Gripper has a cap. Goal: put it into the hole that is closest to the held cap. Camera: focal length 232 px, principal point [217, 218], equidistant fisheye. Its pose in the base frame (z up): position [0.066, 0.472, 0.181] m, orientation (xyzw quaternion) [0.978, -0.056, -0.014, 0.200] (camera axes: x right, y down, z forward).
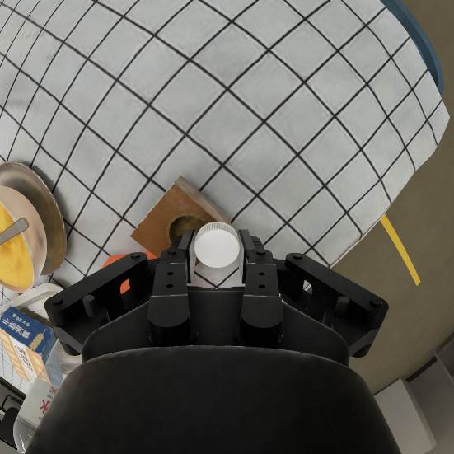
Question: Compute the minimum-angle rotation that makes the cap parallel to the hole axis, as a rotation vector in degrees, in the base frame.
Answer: [2, -1, 0]
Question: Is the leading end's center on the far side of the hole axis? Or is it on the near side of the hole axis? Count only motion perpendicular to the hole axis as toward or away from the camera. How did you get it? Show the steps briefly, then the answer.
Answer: Leading end at [217, 241], hole at [189, 234]
Gap along the axis ≈ 14.8 mm
Pushed straight in, it lands at [217, 231]
Its miss has a component of 6.8 px to the near side
Scale that way ≈ 1.2 px/mm
Offset = 6.8 / 1.2 = 5.7 mm
Answer: Near side
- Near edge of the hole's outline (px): [191, 215]
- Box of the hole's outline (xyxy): [169, 215, 209, 251]
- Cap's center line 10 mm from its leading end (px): [217, 248]
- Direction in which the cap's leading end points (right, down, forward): [0.00, -0.36, 0.93]
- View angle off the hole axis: 28°
